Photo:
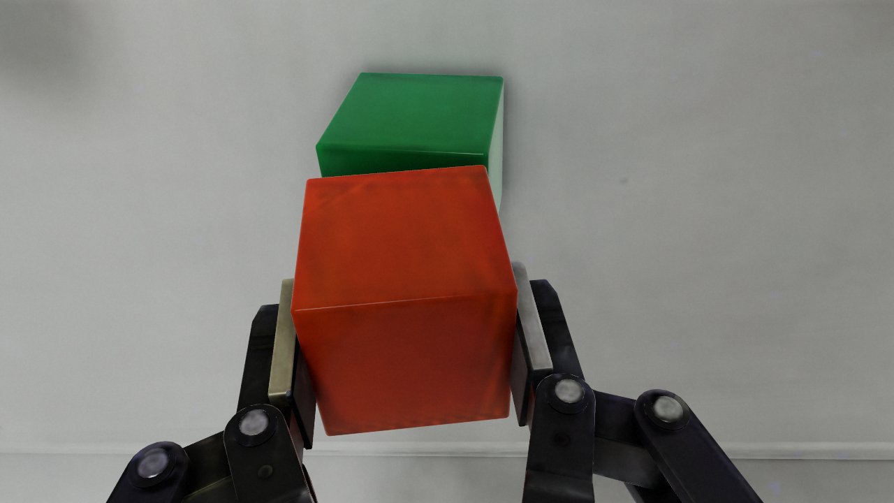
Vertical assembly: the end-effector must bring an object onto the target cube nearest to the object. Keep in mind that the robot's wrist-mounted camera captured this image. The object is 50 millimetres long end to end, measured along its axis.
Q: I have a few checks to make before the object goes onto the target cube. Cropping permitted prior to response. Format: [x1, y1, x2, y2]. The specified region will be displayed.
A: [210, 50, 630, 470]
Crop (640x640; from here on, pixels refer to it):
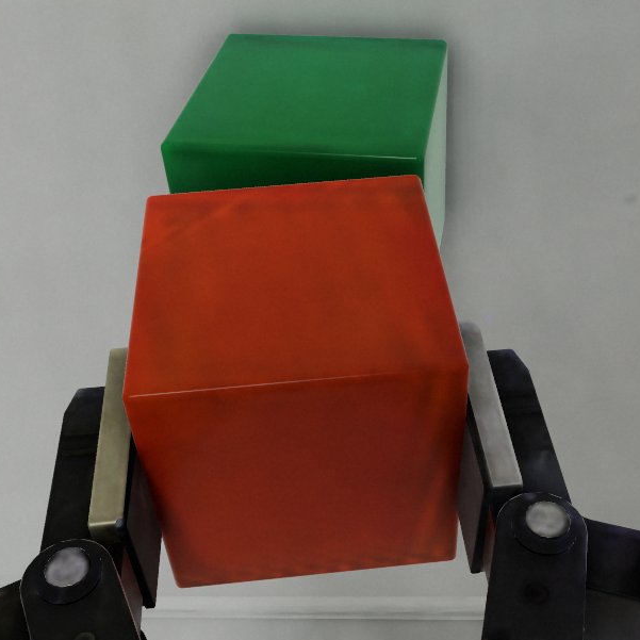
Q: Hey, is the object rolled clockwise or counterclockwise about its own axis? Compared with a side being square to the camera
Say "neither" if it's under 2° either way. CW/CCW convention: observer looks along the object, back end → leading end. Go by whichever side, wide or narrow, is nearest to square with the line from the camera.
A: neither
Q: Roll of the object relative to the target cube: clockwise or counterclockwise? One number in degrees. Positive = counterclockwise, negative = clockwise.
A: -0.9
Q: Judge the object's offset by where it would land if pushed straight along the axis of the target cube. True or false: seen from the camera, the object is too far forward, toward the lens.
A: False
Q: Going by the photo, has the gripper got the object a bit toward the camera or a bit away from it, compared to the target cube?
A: A bit away from the camera, 1.5 mm.
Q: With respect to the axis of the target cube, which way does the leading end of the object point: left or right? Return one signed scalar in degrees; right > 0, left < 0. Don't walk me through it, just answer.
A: -14.3
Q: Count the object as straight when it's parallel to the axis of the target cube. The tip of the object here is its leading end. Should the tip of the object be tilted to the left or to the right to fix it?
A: The tip should be tilted to the right.
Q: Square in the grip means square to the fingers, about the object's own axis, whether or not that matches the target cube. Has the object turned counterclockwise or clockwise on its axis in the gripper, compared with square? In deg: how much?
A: Counterclockwise, 0.1°
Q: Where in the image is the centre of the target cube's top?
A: (298, 256)
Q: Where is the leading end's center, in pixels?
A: (293, 286)
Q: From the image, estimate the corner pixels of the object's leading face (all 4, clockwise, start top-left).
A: (145, 193), (419, 171), (416, 363), (186, 384)
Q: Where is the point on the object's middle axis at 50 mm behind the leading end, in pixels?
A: (308, 490)
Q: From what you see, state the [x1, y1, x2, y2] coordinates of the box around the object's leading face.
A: [145, 171, 419, 384]
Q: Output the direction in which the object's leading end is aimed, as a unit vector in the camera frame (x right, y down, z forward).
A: [-0.10, -0.66, 0.75]
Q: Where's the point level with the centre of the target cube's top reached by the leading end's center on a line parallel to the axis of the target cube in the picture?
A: (301, 263)
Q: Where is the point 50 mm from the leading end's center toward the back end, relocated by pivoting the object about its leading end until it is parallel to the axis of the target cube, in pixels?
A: (226, 486)
